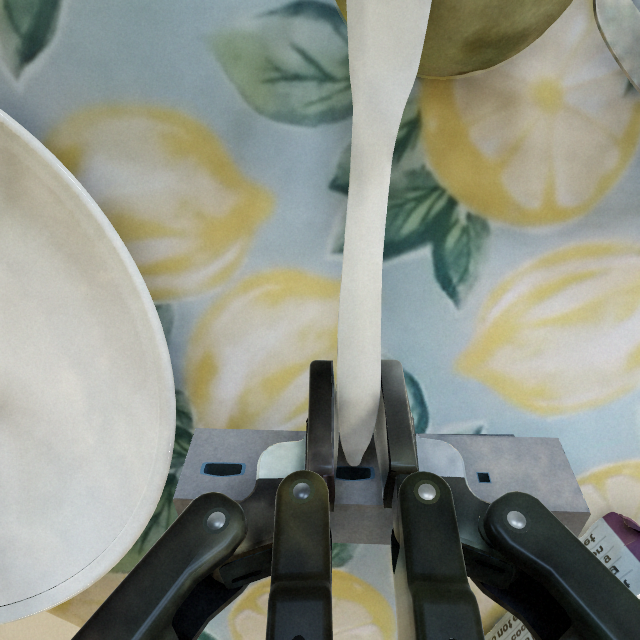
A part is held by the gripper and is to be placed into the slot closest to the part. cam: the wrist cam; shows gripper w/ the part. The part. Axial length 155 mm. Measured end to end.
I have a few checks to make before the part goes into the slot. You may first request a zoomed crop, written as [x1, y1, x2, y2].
[280, 380, 430, 530]
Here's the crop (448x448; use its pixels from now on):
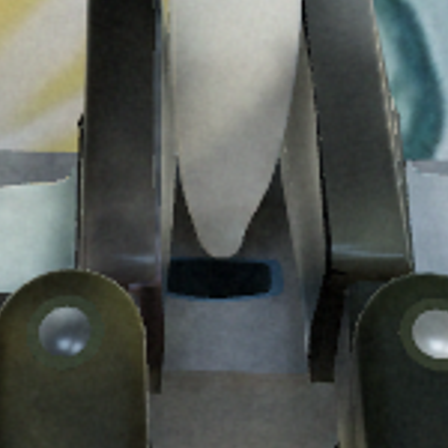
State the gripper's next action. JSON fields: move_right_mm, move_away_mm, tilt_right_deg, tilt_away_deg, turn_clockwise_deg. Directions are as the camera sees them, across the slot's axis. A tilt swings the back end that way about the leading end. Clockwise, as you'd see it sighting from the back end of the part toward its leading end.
{"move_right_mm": -0.5, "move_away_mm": -2.5, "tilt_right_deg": -1, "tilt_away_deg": -5, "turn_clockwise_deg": 0}
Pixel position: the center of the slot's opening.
(214, 279)
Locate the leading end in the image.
(220, 247)
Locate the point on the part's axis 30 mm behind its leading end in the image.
(233, 21)
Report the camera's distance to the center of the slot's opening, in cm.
15.6 cm
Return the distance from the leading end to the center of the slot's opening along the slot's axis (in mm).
2 mm
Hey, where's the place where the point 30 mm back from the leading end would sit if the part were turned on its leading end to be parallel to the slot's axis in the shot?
(228, 41)
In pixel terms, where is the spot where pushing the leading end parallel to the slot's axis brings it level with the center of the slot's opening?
(219, 258)
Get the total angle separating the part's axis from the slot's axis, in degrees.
5 deg
